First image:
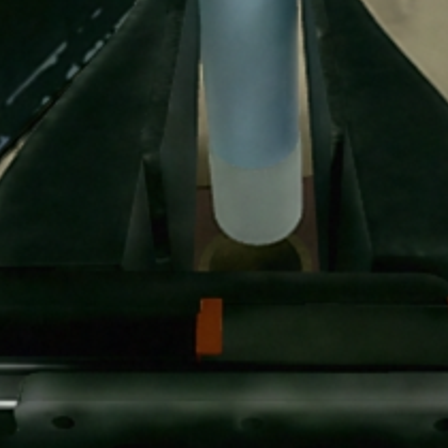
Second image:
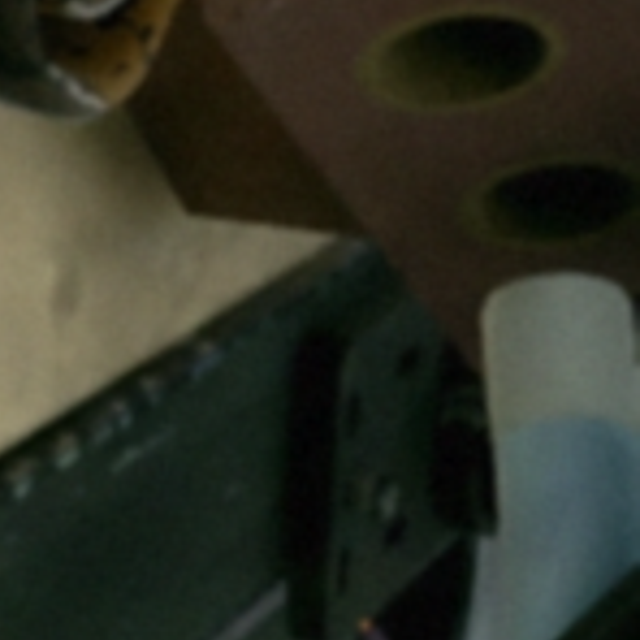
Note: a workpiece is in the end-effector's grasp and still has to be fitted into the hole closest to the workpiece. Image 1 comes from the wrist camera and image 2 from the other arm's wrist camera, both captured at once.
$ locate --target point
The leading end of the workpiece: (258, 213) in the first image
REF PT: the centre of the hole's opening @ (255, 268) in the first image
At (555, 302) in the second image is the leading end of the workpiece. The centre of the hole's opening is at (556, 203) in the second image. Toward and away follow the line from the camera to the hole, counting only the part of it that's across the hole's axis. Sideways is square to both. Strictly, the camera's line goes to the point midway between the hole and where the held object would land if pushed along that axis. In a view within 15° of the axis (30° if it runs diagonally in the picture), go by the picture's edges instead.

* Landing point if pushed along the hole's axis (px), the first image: (262, 259)

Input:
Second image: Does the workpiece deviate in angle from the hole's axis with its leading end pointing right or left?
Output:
Right
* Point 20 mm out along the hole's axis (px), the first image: (249, 218)
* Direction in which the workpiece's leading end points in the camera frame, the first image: [0.08, 0.77, 0.63]

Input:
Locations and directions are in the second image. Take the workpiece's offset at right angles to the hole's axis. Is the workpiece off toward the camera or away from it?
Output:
toward
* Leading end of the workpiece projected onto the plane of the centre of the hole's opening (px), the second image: (537, 200)
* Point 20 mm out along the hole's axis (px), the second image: (575, 312)
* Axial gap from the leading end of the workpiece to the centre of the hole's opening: 18.7 mm
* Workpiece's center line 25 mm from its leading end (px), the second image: (568, 444)

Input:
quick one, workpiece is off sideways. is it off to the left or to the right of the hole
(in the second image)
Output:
to the left

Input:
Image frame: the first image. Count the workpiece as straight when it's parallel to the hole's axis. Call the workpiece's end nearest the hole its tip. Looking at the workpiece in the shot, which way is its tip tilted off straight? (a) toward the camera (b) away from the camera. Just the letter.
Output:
a

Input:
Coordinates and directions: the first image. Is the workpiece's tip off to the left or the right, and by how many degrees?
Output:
The left, 2°

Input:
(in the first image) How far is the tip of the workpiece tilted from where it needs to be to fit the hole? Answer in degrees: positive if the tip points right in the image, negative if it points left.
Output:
-2°
